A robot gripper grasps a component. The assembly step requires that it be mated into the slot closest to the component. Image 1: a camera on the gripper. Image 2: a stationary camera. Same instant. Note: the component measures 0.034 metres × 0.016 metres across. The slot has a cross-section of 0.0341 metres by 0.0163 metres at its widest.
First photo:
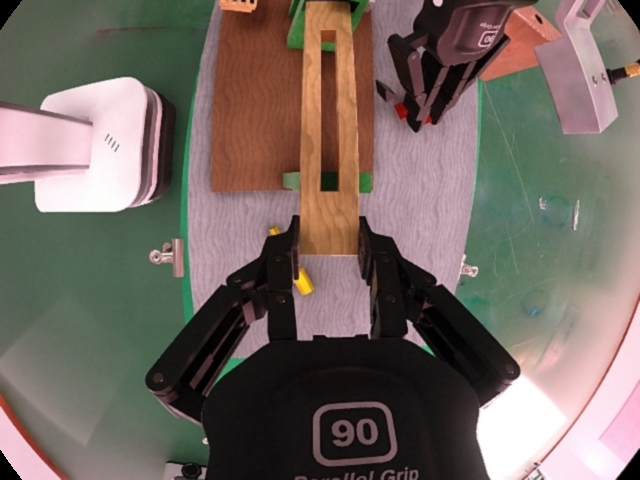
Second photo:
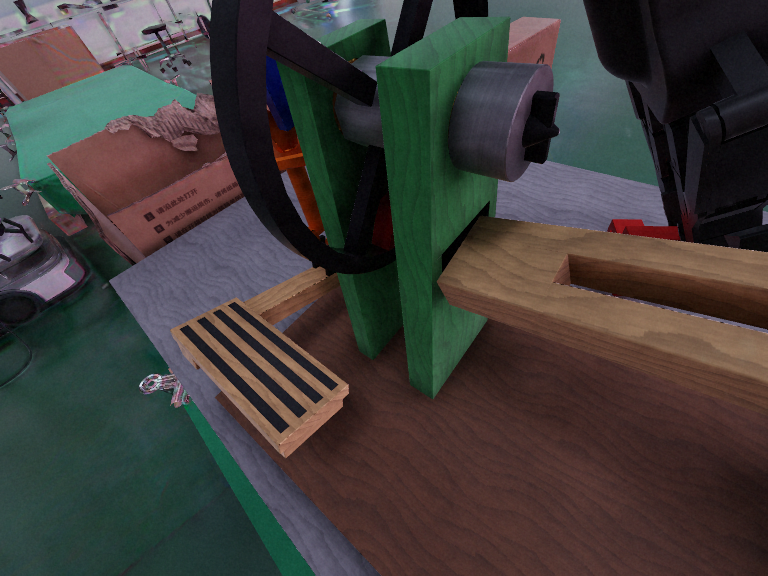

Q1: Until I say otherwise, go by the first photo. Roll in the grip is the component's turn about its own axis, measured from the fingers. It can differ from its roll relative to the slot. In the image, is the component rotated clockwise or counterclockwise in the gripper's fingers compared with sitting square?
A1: counterclockwise

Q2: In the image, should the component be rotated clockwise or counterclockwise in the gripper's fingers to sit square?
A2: clockwise

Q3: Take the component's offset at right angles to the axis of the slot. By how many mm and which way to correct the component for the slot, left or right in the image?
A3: 6.4 mm right

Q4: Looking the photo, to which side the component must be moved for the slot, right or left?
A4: Right

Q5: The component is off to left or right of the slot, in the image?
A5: Left

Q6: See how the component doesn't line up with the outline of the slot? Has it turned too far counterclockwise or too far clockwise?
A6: counterclockwise

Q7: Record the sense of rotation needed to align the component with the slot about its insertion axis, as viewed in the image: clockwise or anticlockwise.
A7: clockwise

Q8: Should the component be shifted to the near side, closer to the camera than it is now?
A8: Yes

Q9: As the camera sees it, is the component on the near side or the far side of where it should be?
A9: the far side

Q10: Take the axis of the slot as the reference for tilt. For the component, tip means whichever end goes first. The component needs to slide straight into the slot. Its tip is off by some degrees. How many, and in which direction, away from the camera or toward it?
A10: 12.7 degrees, away from the camera.
